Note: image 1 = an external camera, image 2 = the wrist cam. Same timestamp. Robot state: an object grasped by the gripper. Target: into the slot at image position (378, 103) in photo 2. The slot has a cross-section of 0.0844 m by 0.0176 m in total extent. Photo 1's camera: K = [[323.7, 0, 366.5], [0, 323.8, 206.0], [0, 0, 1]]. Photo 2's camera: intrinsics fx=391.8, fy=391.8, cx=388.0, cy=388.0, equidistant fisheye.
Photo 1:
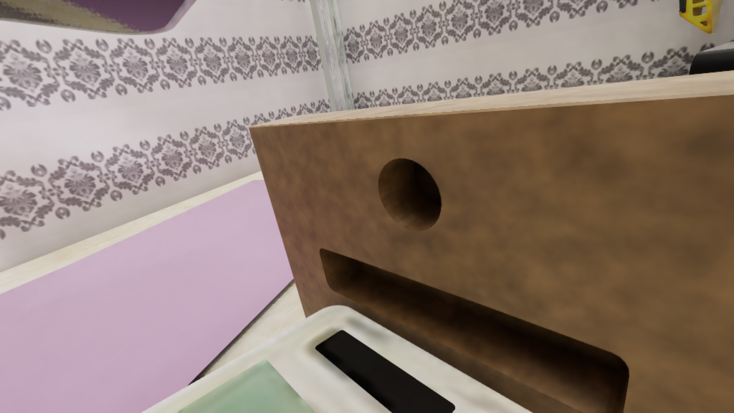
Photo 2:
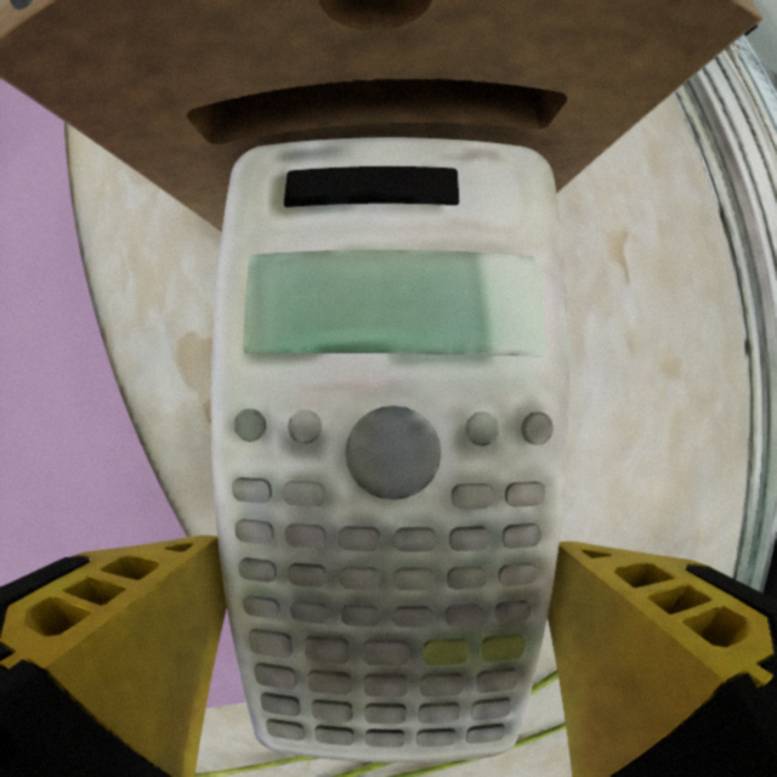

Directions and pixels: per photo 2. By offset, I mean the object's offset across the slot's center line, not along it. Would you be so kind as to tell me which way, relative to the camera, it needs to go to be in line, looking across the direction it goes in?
Toward the camera

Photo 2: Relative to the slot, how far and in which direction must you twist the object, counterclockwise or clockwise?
Twist it 2° clockwise.

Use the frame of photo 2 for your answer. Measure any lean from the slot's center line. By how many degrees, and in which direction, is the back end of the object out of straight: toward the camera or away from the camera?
5°, toward the camera

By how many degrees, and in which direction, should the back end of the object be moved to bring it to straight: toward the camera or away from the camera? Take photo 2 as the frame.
5°, away from the camera

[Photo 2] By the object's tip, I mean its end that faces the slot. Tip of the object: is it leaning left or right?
Right.

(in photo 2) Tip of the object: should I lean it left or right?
Left.

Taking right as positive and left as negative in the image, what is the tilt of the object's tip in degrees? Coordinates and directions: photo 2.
4°

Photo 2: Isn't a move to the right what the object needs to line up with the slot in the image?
No

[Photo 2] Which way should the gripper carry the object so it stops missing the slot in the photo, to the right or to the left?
It should carry it to the left.

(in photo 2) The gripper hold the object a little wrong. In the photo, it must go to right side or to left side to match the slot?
Left side
